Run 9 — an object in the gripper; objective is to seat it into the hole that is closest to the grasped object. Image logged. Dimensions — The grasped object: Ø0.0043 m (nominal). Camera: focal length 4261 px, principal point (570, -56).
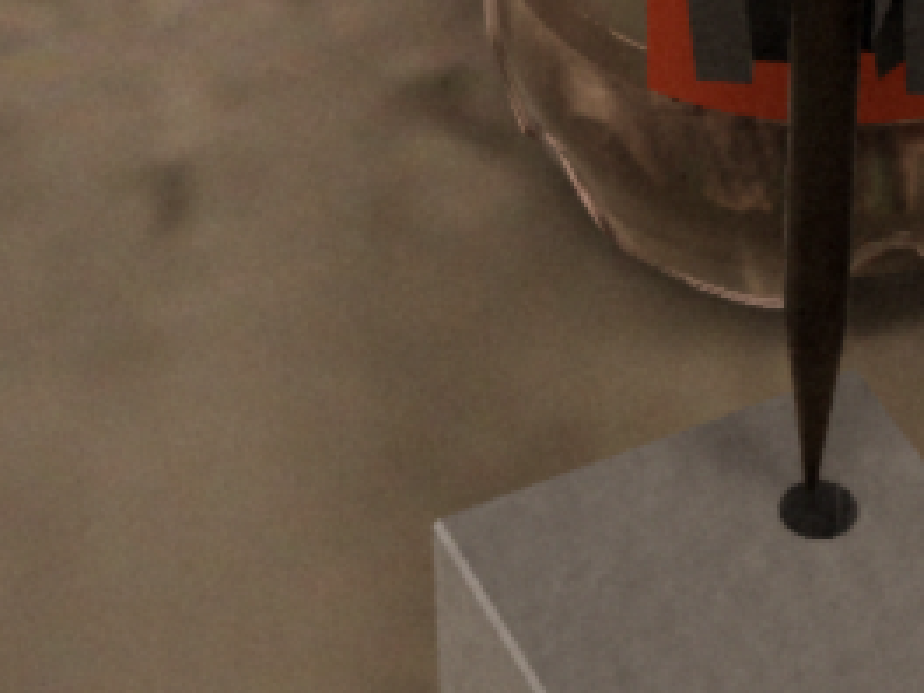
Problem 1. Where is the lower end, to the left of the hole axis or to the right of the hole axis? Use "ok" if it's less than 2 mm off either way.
ok
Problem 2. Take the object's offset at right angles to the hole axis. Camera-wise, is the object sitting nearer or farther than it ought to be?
farther
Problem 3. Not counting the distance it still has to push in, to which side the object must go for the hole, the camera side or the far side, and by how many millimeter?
To the camera side, 2 mm.
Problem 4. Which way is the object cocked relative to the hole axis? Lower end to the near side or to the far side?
near side
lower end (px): (810, 487)
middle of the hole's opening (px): (818, 509)
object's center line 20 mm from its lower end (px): (818, 261)
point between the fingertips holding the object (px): (827, 25)
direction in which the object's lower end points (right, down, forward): [0.01, 0.81, 0.59]
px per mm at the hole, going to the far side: 11.1
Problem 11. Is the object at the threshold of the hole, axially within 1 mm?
yes
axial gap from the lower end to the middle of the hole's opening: 0 mm
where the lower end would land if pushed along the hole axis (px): (810, 490)
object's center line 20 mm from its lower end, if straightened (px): (819, 276)
